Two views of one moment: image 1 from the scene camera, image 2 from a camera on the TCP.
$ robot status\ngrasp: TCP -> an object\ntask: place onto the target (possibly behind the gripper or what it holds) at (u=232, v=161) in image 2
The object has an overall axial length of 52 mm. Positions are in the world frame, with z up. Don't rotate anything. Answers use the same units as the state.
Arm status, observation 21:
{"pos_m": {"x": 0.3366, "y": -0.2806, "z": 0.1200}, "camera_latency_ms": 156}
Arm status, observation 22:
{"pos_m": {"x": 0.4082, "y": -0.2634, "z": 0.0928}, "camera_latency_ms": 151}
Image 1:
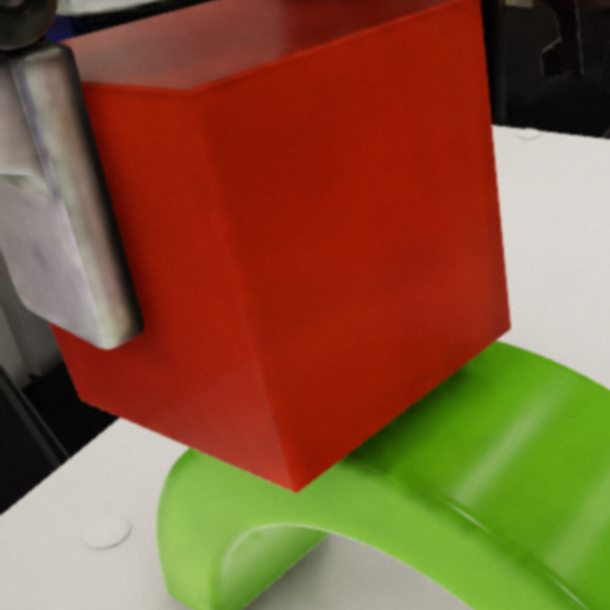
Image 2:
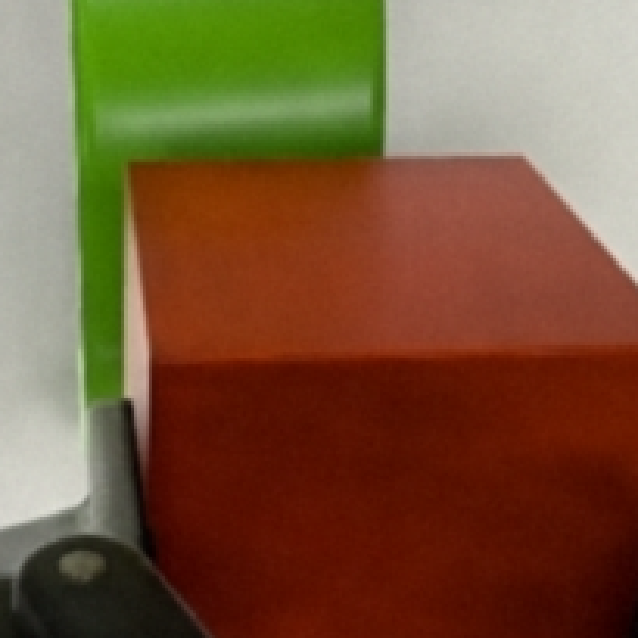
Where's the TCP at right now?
{"x": 0.4082, "y": -0.2634, "z": 0.0928}
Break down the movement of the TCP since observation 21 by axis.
{"x": 0.0716, "y": 0.0172, "z": -0.0272}
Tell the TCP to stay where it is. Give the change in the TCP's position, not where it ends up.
{"x": 0.0000, "y": 0.0000, "z": 0.0000}
